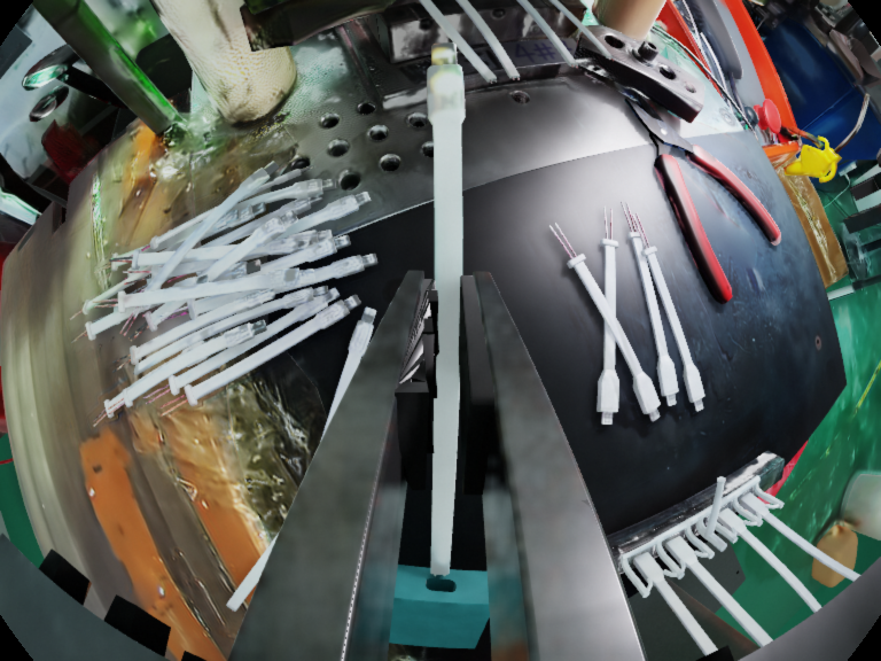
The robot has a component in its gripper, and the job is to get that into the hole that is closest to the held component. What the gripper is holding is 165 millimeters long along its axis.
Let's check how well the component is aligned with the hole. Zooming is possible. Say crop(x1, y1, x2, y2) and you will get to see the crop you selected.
crop(390, 520, 510, 640)
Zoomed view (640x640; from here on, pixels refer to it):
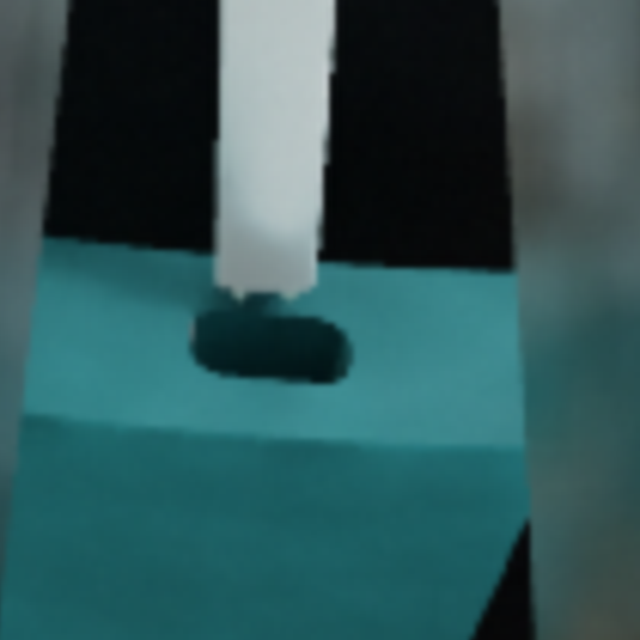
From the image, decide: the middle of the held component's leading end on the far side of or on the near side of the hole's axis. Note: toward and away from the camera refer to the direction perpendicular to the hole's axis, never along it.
Far side
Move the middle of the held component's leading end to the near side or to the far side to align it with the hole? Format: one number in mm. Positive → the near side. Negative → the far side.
4
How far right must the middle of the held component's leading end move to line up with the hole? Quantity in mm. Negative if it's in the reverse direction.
1
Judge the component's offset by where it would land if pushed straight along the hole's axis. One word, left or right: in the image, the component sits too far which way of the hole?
left
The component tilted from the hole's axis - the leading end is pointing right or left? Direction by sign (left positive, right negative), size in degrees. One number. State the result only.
-7
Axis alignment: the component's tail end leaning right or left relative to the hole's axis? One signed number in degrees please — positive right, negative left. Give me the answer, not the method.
-7
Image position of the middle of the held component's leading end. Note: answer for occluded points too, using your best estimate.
(264, 297)
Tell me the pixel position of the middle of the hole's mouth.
(270, 346)
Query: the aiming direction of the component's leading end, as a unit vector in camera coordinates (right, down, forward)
[0.00, 0.97, 0.23]
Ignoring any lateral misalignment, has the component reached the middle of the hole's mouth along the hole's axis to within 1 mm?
Yes
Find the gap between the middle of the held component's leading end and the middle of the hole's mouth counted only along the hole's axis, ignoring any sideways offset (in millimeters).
1 mm
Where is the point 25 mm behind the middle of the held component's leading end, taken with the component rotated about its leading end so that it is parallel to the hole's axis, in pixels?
(314, 59)
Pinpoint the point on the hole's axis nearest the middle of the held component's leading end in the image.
(272, 340)
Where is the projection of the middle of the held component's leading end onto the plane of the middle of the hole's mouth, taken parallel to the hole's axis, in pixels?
(263, 302)
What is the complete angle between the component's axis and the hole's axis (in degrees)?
7 degrees
